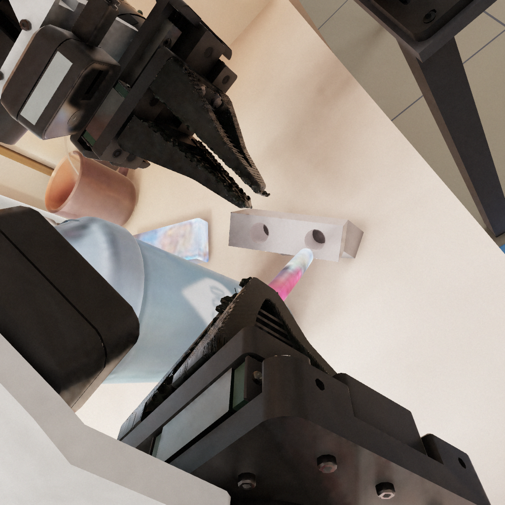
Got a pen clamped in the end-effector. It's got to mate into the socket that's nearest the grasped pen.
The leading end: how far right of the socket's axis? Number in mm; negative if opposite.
-2.7
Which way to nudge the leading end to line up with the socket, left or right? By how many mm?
2.7 mm right
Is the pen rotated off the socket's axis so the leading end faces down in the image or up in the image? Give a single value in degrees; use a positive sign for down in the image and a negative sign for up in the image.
-6
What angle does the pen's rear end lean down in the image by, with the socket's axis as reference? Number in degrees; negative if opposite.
6
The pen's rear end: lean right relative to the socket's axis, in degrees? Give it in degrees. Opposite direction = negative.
-3
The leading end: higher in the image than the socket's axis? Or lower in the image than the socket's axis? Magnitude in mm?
7.4 mm lower
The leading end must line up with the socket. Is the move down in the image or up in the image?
Up
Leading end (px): x=309, y=251
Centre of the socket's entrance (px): x=314, y=240
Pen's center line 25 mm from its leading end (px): x=300, y=262
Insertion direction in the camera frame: [0.30, -0.18, 0.94]
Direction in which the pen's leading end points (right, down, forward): [0.36, -0.28, 0.89]
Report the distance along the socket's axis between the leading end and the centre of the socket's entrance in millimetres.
Can't tell exactly when looking along the axis: roughly 0 to 10 mm. A side view would help.
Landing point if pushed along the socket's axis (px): x=310, y=250
